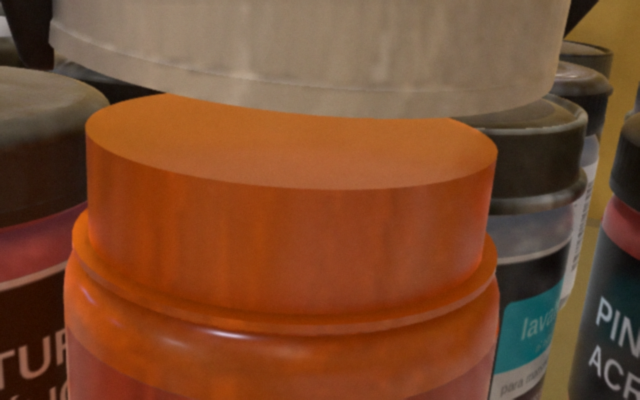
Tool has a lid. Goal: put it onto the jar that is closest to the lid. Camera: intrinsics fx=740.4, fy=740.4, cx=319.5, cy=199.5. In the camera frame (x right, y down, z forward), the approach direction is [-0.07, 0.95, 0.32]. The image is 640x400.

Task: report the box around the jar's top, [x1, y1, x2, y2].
[86, 89, 497, 189]
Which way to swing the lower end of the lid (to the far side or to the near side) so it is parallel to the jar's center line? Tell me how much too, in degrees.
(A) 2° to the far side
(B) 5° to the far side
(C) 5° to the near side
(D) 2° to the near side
C
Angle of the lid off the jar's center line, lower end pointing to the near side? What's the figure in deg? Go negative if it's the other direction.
-5
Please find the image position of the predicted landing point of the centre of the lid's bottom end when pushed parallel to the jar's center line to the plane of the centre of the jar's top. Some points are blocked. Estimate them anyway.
(298, 127)
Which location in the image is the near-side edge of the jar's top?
(289, 188)
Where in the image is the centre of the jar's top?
(294, 127)
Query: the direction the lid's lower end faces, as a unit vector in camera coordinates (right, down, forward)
[-0.10, 0.91, 0.40]
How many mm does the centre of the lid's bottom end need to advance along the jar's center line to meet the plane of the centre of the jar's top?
11.7 mm
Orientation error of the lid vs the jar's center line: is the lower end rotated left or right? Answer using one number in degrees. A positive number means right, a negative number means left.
-2
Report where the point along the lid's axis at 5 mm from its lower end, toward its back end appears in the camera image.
(307, 1)
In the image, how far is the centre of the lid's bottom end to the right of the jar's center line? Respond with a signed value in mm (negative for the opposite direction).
+0.6
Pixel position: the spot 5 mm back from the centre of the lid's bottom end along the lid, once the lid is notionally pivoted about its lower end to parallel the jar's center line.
(306, 1)
